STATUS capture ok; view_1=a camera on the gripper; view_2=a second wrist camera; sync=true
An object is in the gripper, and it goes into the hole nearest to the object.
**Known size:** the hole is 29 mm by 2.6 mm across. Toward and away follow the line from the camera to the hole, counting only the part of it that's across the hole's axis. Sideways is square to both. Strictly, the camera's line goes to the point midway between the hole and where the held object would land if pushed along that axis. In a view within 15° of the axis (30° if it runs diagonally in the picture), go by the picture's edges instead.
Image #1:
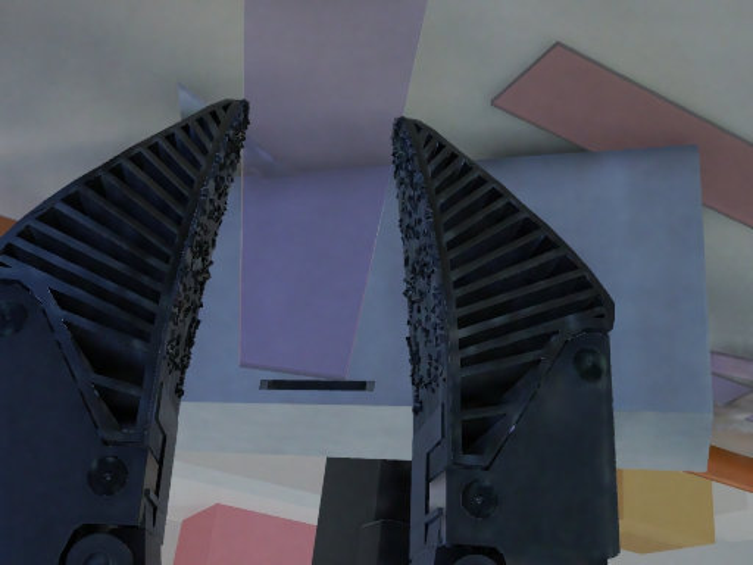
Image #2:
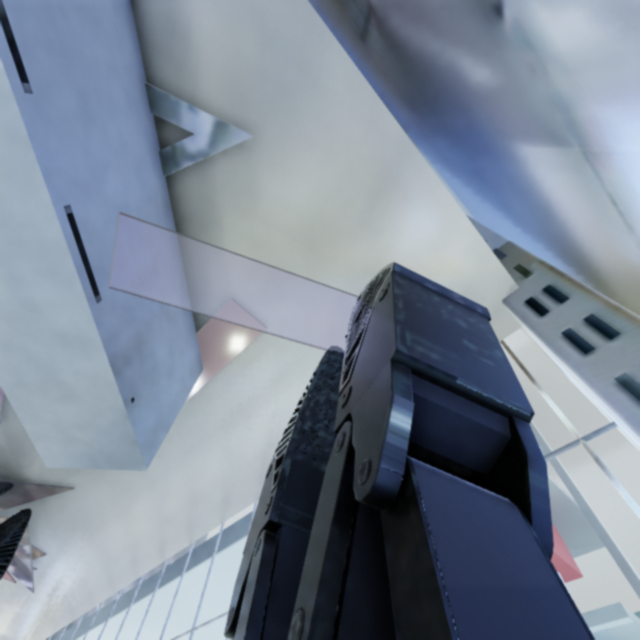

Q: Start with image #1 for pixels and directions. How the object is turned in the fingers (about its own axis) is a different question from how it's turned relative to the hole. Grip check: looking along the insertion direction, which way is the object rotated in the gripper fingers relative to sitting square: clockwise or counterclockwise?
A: Clockwise

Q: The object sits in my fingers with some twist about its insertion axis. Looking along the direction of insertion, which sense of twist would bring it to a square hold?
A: Counterclockwise

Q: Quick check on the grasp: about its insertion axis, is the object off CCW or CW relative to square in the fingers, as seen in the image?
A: CW

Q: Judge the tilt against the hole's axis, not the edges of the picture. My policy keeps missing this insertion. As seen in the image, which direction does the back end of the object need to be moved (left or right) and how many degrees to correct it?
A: Left, 22 degrees

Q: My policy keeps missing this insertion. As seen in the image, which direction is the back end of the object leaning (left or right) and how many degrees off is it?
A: Right, 22 degrees

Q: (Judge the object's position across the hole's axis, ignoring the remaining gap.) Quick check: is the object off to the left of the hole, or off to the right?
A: It's off to the left.

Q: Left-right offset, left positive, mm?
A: 2 mm

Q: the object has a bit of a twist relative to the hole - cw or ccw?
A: ccw
